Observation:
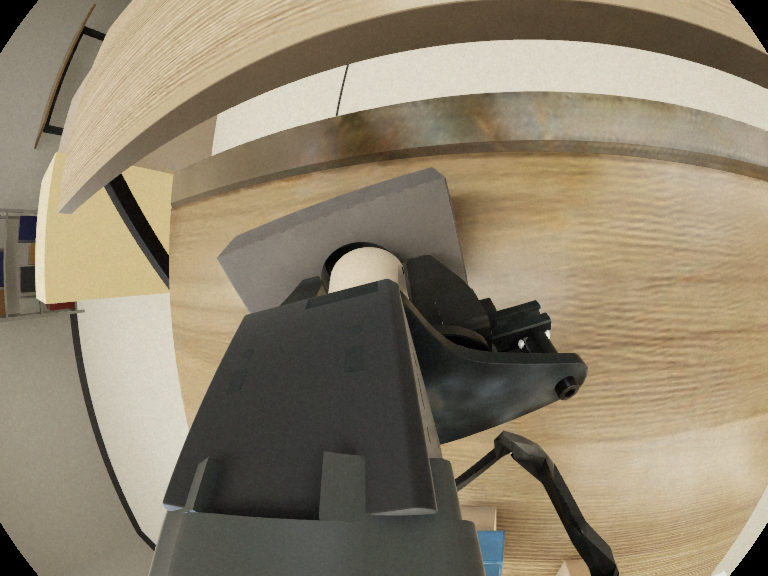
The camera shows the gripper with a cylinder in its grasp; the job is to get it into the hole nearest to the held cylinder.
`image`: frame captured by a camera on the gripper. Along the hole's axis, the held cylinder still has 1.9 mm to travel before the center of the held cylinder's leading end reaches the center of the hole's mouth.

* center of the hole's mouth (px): (361, 278)
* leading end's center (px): (368, 280)
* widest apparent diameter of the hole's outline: 80 px
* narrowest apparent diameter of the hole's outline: 68 px
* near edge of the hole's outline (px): (360, 241)
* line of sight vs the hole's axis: 29.9°
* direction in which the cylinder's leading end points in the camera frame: [-0.07, -0.53, 0.84]
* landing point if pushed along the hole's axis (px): (367, 277)

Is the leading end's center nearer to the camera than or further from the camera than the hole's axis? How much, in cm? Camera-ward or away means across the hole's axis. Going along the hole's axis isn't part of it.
0.01 cm nearer

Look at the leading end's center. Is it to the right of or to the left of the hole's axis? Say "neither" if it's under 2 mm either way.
right
